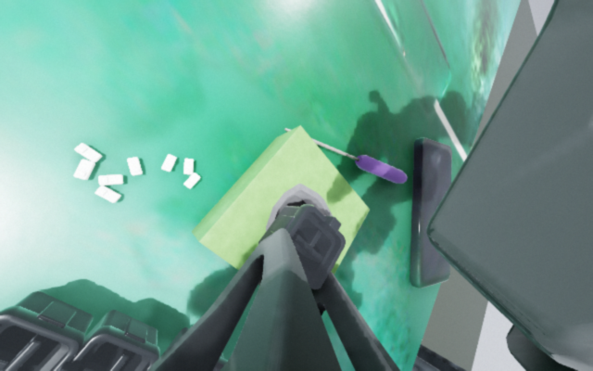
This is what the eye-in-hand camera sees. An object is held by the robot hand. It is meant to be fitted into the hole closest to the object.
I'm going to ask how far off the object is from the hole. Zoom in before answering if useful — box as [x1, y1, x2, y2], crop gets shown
[170, 150, 360, 340]
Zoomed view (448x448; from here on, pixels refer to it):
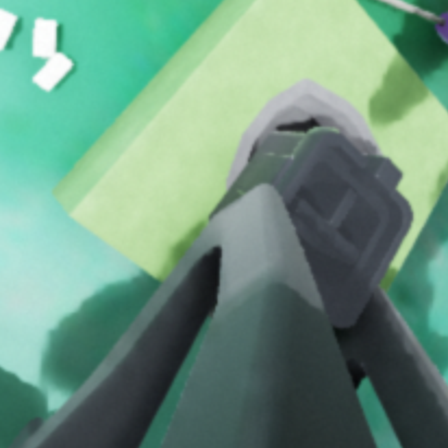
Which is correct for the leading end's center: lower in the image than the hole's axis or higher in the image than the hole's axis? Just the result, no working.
Lower
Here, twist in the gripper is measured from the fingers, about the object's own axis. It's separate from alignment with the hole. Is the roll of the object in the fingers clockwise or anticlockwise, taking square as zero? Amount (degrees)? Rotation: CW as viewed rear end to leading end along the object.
Anticlockwise, 1 degree
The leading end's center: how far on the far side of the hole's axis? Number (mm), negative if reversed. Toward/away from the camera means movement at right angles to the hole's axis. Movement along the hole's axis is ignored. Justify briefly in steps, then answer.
Leading end at (280, 209), hole at (313, 173)
Gap along the axis ≈ 2.3 mm
Pushed straight in, it lands at (275, 207)
Its miss has a component of 29.0 px nearer to the camera
Scale that way ≈ 3.55 px/mm
Offset = 29.0 / 3.55 = 8.2 mm
Final answer: -8.2
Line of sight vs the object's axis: 31 degrees
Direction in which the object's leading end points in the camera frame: [-0.52, 0.05, 0.85]
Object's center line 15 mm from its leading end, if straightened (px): (316, 221)
